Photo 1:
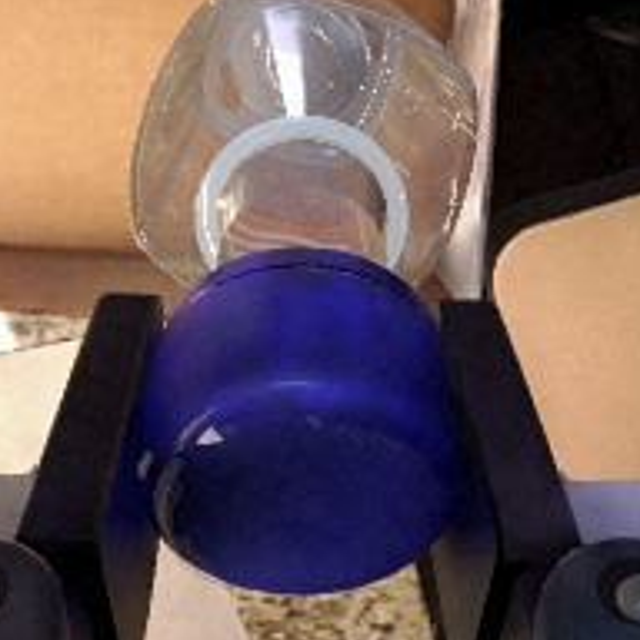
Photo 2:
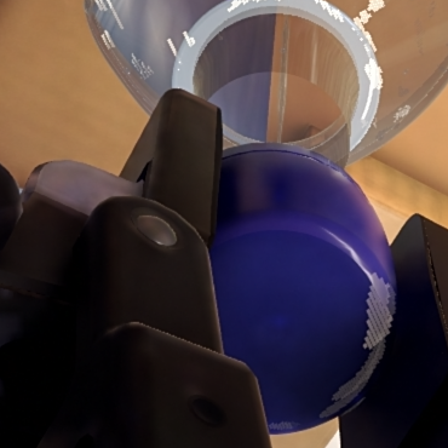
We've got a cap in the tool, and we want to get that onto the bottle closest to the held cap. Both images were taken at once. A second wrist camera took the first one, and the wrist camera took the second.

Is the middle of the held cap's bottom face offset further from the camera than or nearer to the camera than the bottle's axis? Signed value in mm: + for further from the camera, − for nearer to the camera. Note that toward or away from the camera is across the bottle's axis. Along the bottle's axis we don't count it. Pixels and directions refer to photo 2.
0.5
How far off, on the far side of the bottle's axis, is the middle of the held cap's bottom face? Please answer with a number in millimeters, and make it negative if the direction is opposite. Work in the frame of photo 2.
0.5
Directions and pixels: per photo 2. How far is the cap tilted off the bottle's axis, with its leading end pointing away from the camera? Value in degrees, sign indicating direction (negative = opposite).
8.4
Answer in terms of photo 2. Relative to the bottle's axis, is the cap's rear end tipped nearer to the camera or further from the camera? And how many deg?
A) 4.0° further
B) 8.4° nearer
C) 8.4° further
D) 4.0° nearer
B
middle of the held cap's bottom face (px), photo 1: (301, 359)
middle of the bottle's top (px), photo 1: (302, 266)
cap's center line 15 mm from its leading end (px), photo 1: (299, 460)
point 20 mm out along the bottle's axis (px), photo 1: (303, 335)
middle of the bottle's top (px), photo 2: (271, 143)
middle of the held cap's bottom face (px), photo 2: (264, 247)
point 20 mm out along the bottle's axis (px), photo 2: (266, 216)
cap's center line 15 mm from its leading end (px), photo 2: (270, 302)
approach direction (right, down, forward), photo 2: [0.05, -0.38, 0.93]
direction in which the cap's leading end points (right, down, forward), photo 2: [-0.04, -0.24, 0.97]
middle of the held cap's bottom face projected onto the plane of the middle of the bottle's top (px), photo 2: (271, 146)
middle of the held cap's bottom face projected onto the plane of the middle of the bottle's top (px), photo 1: (300, 263)
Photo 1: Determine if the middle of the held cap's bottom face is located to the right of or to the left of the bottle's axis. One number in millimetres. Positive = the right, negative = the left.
-0.3
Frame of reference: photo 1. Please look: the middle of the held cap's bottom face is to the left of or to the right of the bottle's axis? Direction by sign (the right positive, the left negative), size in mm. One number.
-0.3
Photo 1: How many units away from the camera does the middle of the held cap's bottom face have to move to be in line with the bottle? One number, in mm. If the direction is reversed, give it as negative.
0.5
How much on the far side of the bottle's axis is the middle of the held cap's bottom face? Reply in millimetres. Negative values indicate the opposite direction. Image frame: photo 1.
-0.5
